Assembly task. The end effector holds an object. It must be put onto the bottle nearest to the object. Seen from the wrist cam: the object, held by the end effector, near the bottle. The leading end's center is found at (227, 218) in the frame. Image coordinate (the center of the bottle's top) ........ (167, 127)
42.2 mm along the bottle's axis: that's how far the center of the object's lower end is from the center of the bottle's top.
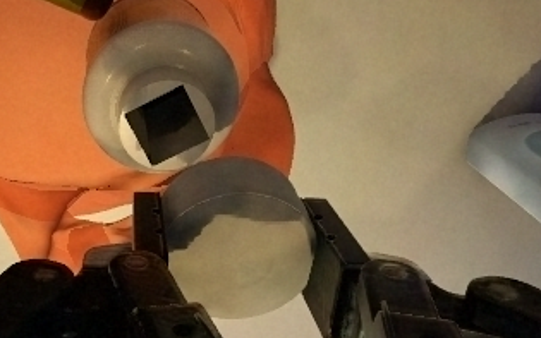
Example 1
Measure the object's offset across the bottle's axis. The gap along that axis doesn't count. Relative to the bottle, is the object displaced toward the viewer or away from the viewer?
Away from the viewer

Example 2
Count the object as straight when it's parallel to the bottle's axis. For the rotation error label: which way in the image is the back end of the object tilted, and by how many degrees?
Left, 4.1°

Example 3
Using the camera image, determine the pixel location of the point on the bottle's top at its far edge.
(180, 168)

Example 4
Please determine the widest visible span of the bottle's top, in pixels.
97

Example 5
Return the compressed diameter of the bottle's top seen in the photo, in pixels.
88

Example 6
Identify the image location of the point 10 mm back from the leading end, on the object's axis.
(232, 239)

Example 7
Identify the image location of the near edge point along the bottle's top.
(152, 82)

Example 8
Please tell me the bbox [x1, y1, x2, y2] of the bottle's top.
[119, 80, 215, 170]

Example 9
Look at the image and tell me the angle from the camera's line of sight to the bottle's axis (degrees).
22.1

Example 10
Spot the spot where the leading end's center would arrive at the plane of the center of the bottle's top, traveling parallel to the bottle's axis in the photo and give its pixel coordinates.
(204, 155)

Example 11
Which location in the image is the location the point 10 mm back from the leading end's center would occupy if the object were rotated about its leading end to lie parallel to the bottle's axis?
(234, 237)

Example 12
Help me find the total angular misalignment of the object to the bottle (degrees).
5.4
